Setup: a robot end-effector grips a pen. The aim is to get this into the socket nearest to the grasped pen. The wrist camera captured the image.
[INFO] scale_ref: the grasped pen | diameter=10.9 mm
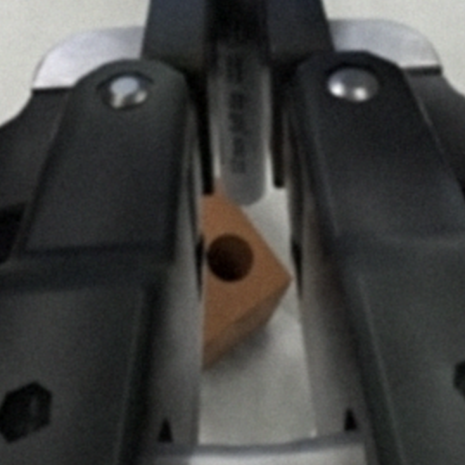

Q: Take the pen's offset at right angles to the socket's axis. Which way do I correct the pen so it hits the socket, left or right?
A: right
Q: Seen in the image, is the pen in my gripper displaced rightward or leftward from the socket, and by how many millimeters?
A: Leftward, 3.1 mm
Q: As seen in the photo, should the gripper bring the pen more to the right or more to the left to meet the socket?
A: It should bring it more to the right.
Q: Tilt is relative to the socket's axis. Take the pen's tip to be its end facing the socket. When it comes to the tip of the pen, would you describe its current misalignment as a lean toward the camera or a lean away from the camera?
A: Away
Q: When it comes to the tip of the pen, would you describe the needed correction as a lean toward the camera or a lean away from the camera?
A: Toward
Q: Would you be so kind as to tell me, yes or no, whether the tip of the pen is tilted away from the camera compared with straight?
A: Yes
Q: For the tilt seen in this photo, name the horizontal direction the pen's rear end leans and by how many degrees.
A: Left, 10°
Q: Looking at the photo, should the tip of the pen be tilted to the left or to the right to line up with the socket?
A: To the left.
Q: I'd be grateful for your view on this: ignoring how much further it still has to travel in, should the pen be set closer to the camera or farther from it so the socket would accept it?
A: closer
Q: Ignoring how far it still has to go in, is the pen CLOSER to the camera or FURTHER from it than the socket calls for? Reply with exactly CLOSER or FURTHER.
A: FURTHER
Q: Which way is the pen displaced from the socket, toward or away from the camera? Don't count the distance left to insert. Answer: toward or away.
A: away
